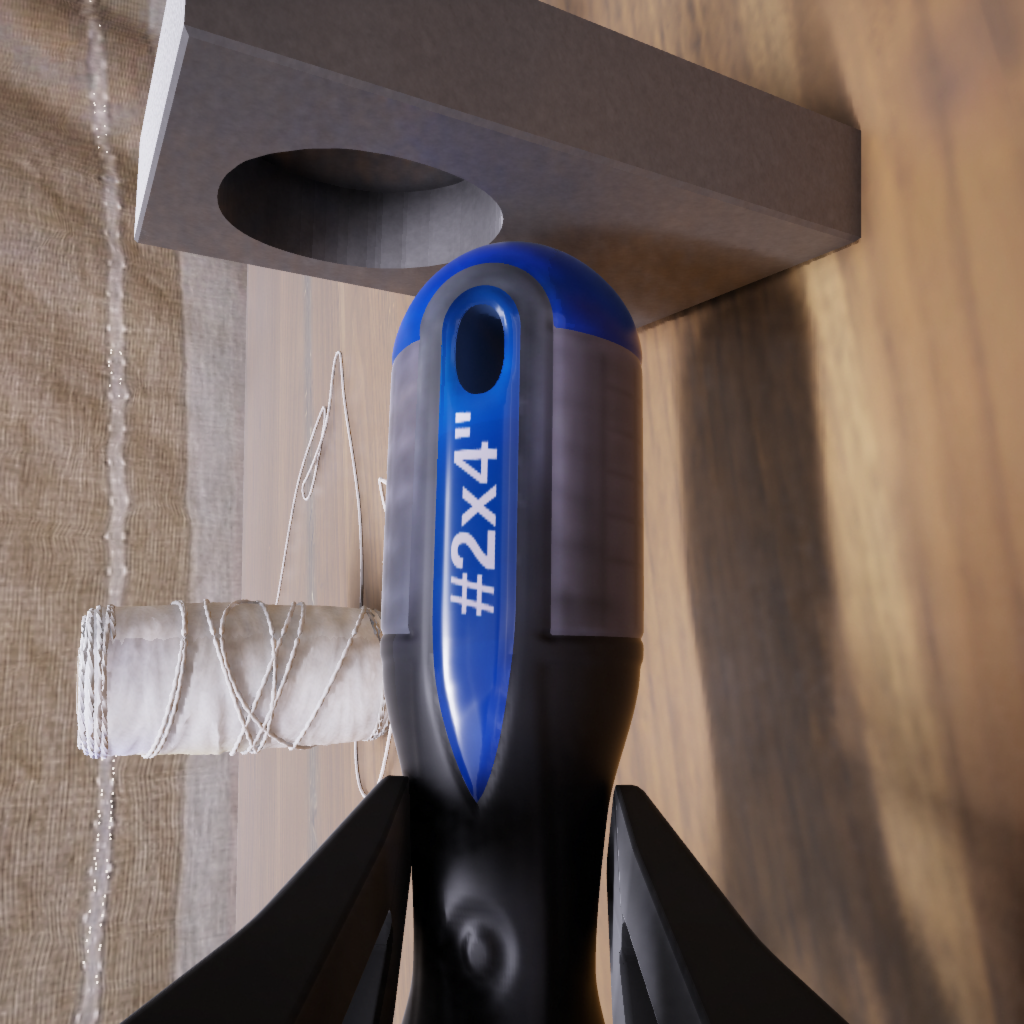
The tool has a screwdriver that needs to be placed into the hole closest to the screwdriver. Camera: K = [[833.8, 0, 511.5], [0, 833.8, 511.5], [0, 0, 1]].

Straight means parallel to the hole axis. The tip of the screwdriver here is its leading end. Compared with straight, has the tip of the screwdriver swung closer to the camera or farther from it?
farther

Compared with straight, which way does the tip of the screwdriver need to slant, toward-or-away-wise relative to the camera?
Toward the camera

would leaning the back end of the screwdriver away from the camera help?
yes

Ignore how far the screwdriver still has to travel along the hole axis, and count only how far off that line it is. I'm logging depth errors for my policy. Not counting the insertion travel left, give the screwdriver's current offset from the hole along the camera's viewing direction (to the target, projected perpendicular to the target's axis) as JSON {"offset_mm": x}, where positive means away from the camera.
{"offset_mm": 0.6}

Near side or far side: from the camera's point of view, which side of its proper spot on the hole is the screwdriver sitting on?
Far side

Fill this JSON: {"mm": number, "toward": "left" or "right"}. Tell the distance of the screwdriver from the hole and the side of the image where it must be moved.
{"mm": 21.6, "toward": "left"}

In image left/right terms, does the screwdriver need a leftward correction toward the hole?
Yes

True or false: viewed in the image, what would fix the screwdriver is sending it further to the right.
False
